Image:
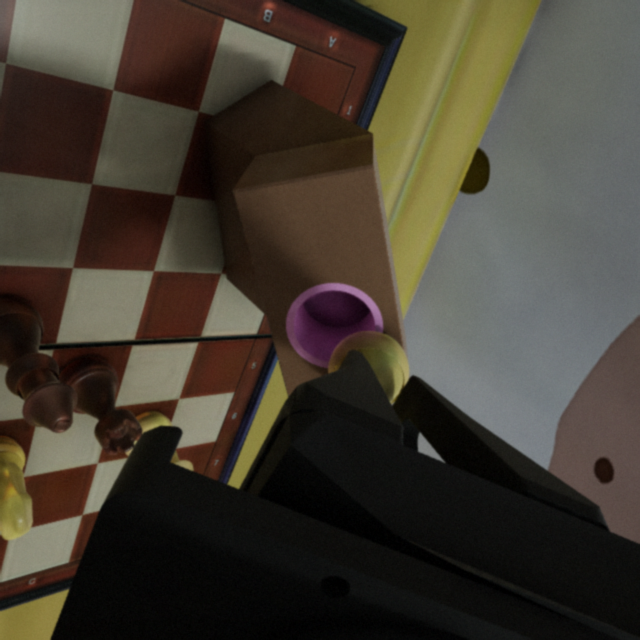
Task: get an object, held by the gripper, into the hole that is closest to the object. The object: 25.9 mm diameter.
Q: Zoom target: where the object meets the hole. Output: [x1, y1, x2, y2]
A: [280, 220, 510, 450]
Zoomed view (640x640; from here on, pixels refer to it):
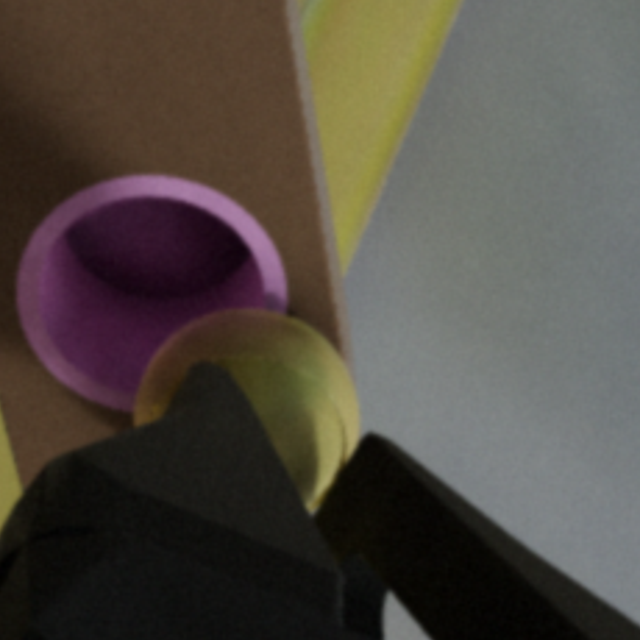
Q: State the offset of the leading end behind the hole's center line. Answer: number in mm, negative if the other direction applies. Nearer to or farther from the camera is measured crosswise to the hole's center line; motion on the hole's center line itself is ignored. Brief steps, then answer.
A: Leading end at (247, 399), hole at (151, 299)
Gap along the axis ≈ 3.4 mm
Pushed straight in, it lands at (247, 384)
Its miss has a component of 79.8 px away from the viewer
Scale that way ≈ 7.36 px/mm
Offset = 79.8 / 7.36 = 10.8 mm
Final answer: 10.8
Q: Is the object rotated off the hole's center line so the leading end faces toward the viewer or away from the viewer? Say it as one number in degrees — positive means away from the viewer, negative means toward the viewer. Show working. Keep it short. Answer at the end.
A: Leading end at (247, 399)
10 mm back along its center line: (245, 443)
If it were straight, that would be at (246, 445)
The difference has a component of 2.2 px toward the viewer
At about 7.48 px/mm, that's 2.2 / 7.48 = 0.3 mm
Its rear end leans asin(0.3 / 10) = 2° that way, so its leading end points away from the viewer
Final answer: 2
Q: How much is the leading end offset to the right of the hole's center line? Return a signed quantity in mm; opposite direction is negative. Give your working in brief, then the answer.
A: Leading end at (247, 399), hole at (151, 299)
Gap along the axis ≈ 3.4 mm
Pushed straight in, it lands at (247, 384)
Its miss has a component of 100.4 px to the right
Scale that way ≈ 8.49 px/mm
Offset = 100.4 / 8.49 = 11.8 mm
Final answer: 11.8
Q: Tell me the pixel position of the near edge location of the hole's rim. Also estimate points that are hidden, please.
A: (155, 196)
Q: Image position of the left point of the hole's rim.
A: (37, 292)
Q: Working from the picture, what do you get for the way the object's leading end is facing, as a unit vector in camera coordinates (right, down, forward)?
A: [0.09, -0.44, 0.89]
